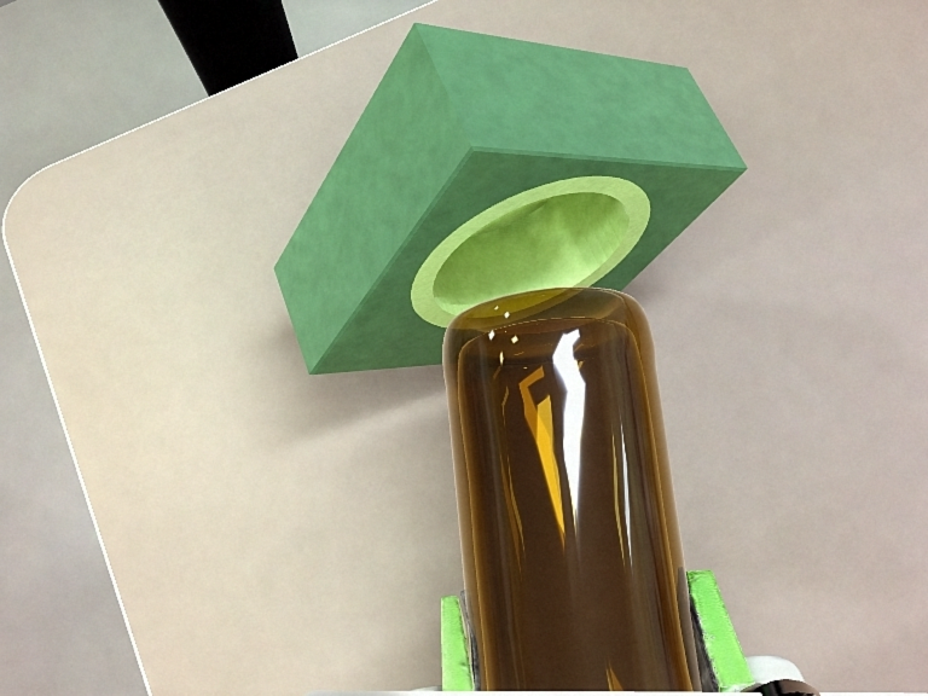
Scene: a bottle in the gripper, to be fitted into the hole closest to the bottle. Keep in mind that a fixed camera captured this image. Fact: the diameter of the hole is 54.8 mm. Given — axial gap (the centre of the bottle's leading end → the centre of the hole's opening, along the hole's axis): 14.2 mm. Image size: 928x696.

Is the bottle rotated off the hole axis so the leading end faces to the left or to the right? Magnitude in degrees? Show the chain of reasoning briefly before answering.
Leading end at (542, 312)
50 mm back along its center line: (566, 508)
If it were straight, that would be at (623, 489)
The difference has a component of 61.3 px to the left
At about 4.17 px/mm, that's 61.3 / 4.17 = 14.7 mm
Its back end leans asin(14.7 / 50) = 17° that way, so its leading end points to the right
=> 17° right
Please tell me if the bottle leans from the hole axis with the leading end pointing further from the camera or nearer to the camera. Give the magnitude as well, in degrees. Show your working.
If it were straight, the bottle would be seen about 66° from end-on
It's seen about 74° from end-on
Its back end leans 74 - 66 = 8° further from the camera, so its leading end points nearer to the camera
=> 8° nearer
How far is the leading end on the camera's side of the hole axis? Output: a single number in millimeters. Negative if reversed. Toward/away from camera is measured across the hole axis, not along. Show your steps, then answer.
Leading end at (542, 312), hole at (531, 259)
Gap along the axis ≈ 14.2 mm
Pushed straight in, it lands at (521, 267)
Its miss has a component of 3.1 px further from the camera
Scale that way ≈ 1.71 px/mm
Offset = 3.1 / 1.71 = 1.8 mm
=> -1.8
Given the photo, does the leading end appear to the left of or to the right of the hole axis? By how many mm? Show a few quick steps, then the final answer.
Leading end at (542, 312), hole at (531, 259)
Gap along the axis ≈ 14.2 mm
Pushed straight in, it lands at (521, 267)
Its miss has a component of 12.5 px to the left
Scale that way ≈ 3.84 px/mm
Offset = 12.5 / 3.84 = 3.3 mm
=> 3.3 mm left
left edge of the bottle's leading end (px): (450, 326)
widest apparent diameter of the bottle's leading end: 189 px
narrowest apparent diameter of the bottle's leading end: 51 px
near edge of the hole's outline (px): (510, 211)
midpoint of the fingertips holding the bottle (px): (574, 605)
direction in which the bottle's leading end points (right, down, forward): [-0.10, -0.96, 0.24]
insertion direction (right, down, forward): [-0.35, -0.85, 0.40]
